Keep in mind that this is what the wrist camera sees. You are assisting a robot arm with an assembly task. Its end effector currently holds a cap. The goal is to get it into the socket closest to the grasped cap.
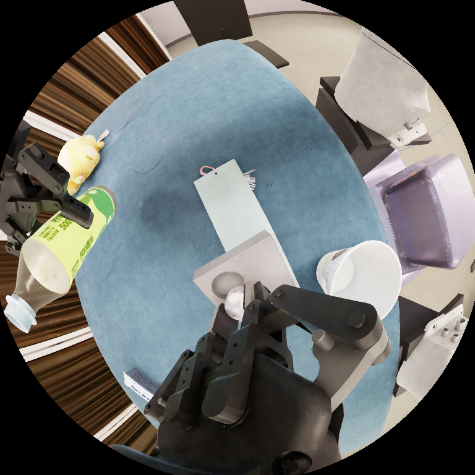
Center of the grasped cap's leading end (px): (242, 300)
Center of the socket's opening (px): (228, 286)
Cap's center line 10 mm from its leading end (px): (241, 306)
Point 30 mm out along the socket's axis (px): (233, 309)
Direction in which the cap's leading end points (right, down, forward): [0.14, -0.11, 0.98]
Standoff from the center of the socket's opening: 10 mm
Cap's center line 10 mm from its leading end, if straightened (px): (244, 308)
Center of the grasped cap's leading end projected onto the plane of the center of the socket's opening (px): (240, 293)
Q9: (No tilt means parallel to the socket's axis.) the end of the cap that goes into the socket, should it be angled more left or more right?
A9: left
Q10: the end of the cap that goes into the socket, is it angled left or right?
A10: right
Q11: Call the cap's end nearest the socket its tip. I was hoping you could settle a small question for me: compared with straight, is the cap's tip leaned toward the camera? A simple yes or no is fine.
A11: No
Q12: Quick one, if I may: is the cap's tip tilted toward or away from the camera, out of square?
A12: Away
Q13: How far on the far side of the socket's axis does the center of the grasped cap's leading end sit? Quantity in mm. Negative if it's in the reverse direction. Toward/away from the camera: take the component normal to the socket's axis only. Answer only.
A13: 11
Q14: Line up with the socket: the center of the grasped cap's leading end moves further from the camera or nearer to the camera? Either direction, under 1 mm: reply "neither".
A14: Nearer
